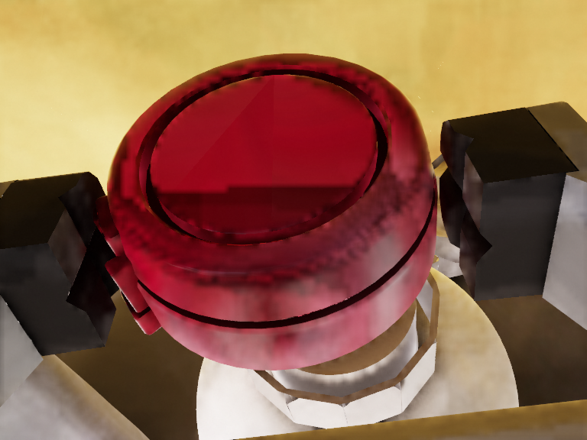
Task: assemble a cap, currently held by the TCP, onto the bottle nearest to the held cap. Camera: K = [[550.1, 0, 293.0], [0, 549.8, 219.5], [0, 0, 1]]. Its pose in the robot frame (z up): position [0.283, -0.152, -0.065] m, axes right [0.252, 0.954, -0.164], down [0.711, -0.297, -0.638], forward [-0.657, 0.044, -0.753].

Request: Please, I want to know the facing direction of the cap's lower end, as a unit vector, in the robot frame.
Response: [-0.01, -0.02, -1.00]
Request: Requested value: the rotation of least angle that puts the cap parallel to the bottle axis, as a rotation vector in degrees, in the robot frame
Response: [1, 0, 0]
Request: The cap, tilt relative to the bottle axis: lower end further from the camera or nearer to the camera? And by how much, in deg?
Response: 0 degrees
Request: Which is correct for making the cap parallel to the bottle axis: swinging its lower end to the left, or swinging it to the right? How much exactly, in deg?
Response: right, 1 degree
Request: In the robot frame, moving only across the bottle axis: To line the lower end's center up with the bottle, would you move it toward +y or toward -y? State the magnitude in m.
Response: +y, 0.007 m
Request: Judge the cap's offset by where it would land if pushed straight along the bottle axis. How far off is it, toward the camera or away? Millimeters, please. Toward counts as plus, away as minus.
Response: +4 mm
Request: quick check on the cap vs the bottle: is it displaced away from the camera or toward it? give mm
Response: toward the camera, 4 mm
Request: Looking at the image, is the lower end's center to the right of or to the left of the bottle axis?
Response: left
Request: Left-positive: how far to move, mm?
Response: -6 mm
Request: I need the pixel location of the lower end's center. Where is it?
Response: (277, 236)
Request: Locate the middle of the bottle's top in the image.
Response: (332, 297)
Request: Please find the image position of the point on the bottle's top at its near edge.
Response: (353, 373)
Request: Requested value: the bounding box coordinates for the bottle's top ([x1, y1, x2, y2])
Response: [251, 232, 416, 374]
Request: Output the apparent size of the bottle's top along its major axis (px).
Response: 165 px
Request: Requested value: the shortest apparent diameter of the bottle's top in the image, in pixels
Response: 140 px
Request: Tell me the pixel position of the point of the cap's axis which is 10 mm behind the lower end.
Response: (264, 190)
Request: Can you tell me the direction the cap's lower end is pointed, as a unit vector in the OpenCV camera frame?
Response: [0.15, 0.64, 0.76]
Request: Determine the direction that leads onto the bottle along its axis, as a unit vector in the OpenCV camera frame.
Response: [0.16, 0.64, 0.75]
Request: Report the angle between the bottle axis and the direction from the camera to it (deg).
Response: 32 degrees
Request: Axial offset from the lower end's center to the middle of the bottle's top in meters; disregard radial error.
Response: 0.026 m
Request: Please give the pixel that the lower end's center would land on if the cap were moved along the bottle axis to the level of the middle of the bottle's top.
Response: (303, 323)
